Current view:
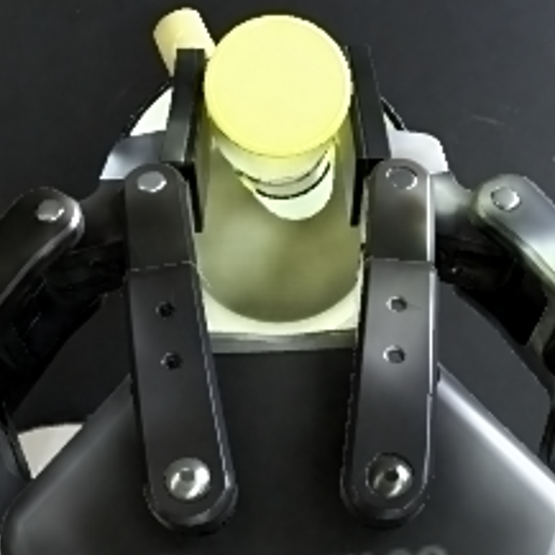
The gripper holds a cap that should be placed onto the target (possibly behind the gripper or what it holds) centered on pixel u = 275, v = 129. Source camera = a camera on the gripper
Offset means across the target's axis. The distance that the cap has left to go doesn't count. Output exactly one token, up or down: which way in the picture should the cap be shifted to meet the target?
down

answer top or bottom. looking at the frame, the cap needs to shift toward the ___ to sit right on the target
bottom

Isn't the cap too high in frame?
Yes

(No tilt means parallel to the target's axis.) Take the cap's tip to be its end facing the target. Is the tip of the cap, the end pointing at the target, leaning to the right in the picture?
No
